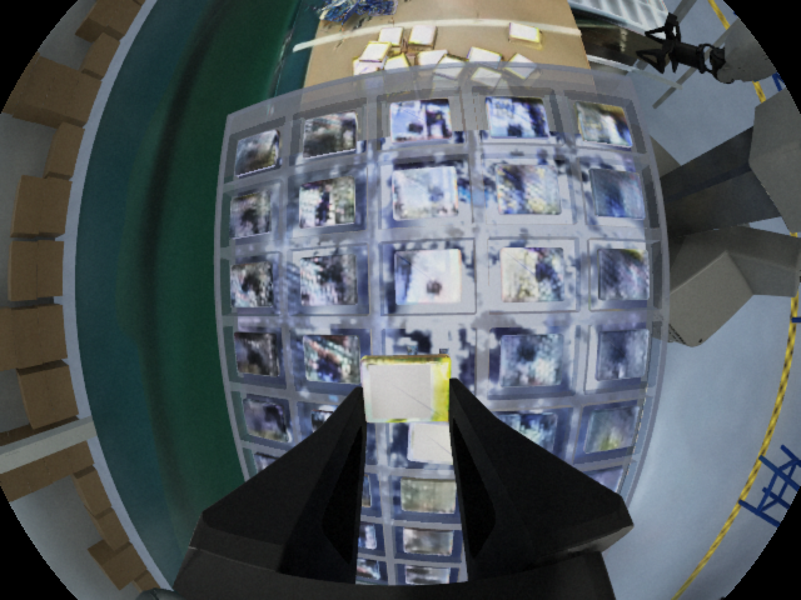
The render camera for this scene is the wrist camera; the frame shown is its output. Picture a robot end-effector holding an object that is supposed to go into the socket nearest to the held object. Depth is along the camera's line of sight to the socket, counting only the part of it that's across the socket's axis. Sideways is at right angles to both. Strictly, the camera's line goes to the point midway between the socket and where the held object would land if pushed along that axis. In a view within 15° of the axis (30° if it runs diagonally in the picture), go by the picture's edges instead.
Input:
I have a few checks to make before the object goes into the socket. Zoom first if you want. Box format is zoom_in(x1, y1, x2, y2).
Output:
zoom_in(320, 260, 540, 480)
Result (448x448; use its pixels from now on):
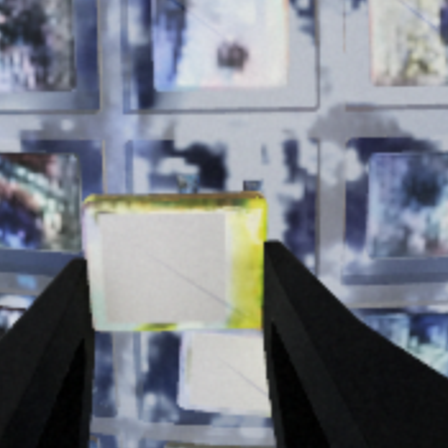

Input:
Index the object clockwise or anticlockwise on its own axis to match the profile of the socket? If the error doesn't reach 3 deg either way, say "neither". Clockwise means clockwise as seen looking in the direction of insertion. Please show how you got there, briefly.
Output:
Across its leading end, its midline runs from (88, 259) to (263, 255)
Matched to the socket, that would run from (88, 260) to (263, 254)
So it's rolled about 1° clockwise
So: neither

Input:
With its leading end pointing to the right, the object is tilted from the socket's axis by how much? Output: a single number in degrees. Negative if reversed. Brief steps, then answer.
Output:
Leading end at (175, 258)
10 mm back along its center line: (175, 282)
If it were straight, that would be at (165, 277)
The difference has a component of 11.5 px to the right
At about 5.92 px/mm, that's 11.5 / 5.92 = 1.9 mm
Its back end leans asin(1.9 / 10) = 11° that way, so its leading end points to the left
So: -11
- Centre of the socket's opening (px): (222, 214)
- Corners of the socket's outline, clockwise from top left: (123, 139), (321, 138), (318, 286), (129, 282)
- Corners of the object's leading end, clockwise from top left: (83, 193), (265, 188), (261, 316), (93, 319)
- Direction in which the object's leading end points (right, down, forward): [0.02, -0.14, 0.99]
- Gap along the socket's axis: 35.0 mm
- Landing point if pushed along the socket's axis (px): (201, 210)
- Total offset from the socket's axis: 5.0 mm
